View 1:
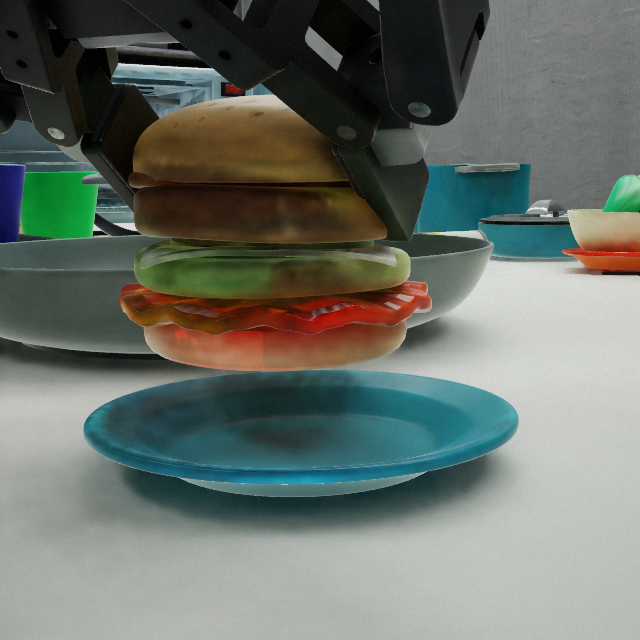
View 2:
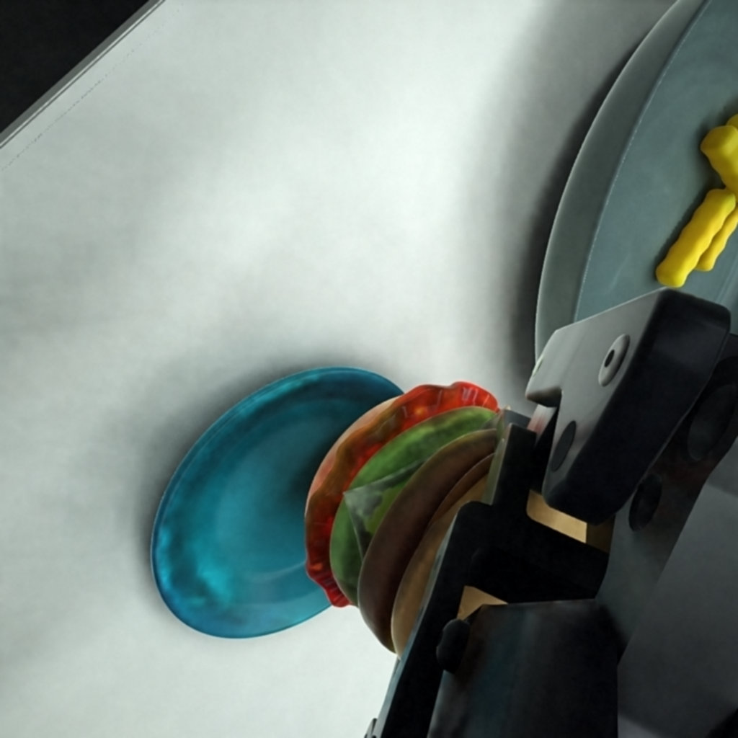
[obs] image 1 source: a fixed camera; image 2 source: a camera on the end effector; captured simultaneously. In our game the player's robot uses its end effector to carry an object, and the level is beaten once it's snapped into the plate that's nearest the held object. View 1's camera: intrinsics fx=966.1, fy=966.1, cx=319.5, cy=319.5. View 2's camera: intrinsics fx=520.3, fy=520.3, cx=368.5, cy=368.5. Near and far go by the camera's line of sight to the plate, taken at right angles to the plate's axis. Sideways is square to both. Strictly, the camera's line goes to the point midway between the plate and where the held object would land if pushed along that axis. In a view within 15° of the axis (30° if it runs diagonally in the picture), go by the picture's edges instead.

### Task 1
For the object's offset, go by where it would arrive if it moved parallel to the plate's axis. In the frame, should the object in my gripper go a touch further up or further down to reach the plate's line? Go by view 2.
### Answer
down
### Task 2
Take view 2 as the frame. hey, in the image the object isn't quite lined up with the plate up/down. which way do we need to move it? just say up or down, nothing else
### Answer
down
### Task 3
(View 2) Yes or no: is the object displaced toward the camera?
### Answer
No
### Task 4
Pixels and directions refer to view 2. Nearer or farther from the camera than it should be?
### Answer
farther
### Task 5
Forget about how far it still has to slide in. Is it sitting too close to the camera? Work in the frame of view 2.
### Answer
No
